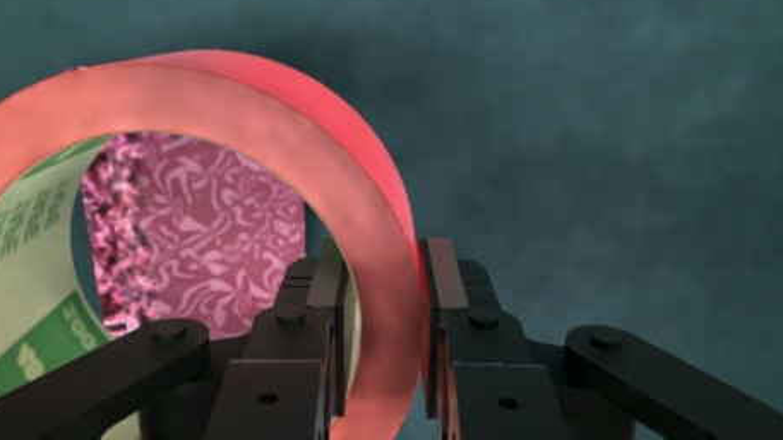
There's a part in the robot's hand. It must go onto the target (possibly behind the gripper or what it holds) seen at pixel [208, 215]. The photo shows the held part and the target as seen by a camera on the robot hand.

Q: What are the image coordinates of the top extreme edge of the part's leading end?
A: [207, 49]

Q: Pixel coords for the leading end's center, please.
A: [218, 249]

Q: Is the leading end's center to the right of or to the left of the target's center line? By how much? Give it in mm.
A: right, 10 mm

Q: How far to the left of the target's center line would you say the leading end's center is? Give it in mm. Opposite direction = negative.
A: -10

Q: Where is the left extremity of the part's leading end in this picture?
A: [23, 248]

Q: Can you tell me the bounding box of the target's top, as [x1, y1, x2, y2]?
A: [94, 68, 309, 346]

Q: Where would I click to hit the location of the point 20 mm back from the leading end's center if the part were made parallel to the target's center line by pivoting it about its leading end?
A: [198, 282]

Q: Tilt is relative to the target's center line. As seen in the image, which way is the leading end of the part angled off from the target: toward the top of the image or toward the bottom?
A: bottom

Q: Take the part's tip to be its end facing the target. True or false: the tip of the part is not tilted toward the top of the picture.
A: True

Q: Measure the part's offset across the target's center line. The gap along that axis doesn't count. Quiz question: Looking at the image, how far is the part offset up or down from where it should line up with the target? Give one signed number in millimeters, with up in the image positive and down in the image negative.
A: +2 mm

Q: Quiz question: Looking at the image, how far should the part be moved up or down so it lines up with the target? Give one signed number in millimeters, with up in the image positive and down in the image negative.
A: -2 mm

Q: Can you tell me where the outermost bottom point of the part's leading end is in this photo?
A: [228, 424]

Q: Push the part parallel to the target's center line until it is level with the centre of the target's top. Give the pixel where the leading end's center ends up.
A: [242, 209]

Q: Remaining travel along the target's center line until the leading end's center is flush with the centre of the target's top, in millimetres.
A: 30 mm

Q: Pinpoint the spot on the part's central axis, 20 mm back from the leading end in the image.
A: [198, 276]

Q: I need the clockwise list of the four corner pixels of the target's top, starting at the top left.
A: [94, 68], [301, 70], [309, 346], [127, 343]

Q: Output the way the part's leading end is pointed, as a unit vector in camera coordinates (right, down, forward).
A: [0.02, -0.24, 0.97]

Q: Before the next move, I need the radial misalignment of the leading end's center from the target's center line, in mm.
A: 10 mm
